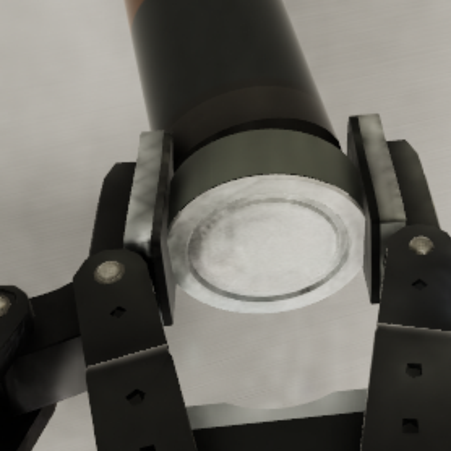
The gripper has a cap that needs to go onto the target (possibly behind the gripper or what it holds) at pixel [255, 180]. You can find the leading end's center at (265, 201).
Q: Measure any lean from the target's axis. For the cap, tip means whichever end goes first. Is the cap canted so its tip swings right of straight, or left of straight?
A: Right
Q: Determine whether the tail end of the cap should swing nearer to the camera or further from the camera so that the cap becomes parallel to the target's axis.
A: Further
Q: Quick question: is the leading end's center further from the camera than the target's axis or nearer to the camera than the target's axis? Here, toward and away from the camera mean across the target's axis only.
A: Nearer
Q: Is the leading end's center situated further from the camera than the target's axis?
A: No
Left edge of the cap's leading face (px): (169, 219)
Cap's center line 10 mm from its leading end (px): (268, 239)
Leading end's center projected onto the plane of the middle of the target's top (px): (253, 162)
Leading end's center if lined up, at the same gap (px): (267, 218)
